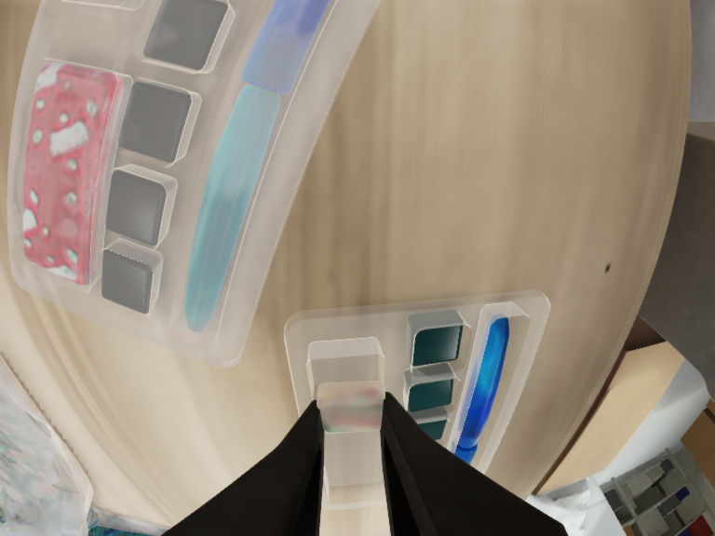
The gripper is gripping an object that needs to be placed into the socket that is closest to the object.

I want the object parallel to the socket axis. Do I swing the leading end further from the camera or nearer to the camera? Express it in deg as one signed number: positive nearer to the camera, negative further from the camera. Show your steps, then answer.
Leading end at (352, 395)
10 mm back along its center line: (352, 421)
If it were straight, that would be at (355, 418)
The difference has a component of 2.8 px further from the camera
At about 1.91 px/mm, that's 2.8 / 1.91 = 1.5 mm
Its tail end leans asin(1.5 / 10) = 9° that way, so its leading end points nearer to the camera
Answer: -9
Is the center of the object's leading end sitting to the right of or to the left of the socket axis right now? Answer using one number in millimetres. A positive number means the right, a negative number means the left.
1.2
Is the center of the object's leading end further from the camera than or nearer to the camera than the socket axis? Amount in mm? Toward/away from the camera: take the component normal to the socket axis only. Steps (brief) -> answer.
Leading end at (352, 395), socket at (347, 383)
Gap along the axis ≈ 14.8 mm
Pushed straight in, it lands at (348, 365)
Its miss has a component of 17.9 px nearer to the camera
Scale that way ≈ 1.88 px/mm
Offset = 17.9 / 1.88 = 9.5 mm
Answer: nearer, 9.5 mm
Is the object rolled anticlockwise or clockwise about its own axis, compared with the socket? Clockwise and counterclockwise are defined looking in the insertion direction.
anticlockwise
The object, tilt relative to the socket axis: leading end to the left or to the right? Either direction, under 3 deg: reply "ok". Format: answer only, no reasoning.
right
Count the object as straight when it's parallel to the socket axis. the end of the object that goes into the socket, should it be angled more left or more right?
left
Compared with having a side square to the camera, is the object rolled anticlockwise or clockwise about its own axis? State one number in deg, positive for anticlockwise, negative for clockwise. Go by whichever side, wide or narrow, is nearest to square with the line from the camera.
3
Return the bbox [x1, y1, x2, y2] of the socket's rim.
[305, 354, 386, 409]
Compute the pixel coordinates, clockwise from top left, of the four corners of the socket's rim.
(305, 360), (386, 354), (383, 402), (312, 409)
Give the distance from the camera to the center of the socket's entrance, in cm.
13.4 cm
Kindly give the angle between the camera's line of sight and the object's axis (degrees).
57 deg
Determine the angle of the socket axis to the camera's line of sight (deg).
46 deg
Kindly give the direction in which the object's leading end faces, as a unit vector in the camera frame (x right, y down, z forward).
[-0.03, -0.58, 0.81]
